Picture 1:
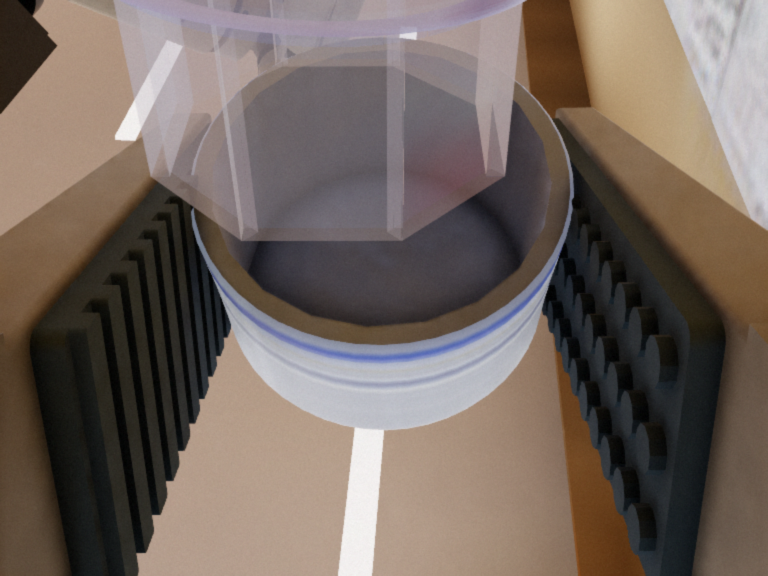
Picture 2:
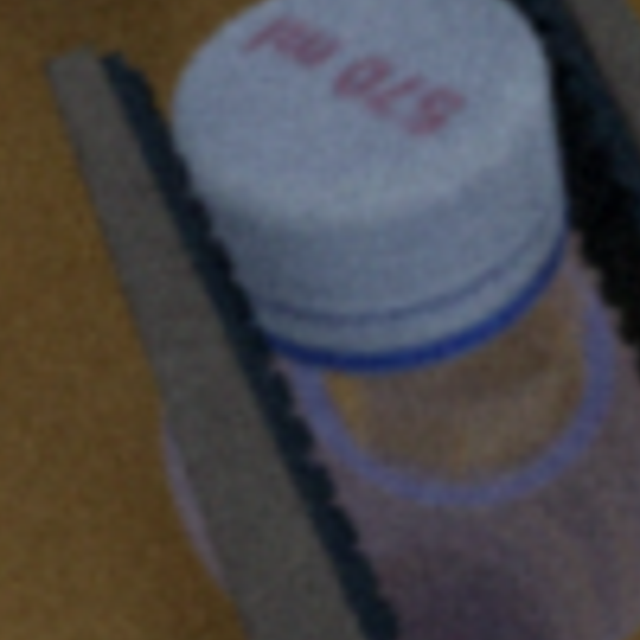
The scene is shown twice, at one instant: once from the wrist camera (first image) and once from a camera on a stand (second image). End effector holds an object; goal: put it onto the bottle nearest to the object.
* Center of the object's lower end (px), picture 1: (380, 175)
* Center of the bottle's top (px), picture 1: (333, 137)
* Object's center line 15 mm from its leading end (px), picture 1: (383, 263)
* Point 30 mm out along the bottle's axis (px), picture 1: (345, 392)
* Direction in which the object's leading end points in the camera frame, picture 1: [-0.02, -0.49, -0.87]
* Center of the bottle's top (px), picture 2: (449, 293)
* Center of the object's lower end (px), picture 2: (394, 238)
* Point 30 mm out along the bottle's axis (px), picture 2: (457, 135)
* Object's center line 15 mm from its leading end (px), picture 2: (364, 122)
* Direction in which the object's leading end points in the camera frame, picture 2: [0.15, 0.71, 0.69]
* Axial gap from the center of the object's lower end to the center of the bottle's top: 6.9 mm
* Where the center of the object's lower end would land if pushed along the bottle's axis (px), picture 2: (394, 269)
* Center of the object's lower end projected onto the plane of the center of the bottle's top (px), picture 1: (380, 106)
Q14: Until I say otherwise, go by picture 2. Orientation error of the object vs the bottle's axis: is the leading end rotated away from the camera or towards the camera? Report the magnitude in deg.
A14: 17° towards
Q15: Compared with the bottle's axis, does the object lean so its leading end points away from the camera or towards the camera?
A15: Towards
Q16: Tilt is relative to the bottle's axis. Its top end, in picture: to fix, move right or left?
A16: right
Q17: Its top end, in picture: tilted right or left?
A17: left
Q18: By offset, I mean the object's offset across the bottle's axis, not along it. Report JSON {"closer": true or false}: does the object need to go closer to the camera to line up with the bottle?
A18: {"closer": true}
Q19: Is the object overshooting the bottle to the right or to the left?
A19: left
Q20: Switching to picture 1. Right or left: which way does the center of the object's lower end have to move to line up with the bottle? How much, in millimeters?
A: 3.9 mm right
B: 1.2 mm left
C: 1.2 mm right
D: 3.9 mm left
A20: D
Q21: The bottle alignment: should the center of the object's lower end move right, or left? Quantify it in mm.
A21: 3.9 mm left
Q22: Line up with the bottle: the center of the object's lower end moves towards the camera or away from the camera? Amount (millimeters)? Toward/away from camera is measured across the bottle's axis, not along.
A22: 4.6 mm towards
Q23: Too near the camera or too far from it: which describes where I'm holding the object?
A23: Too far from it.
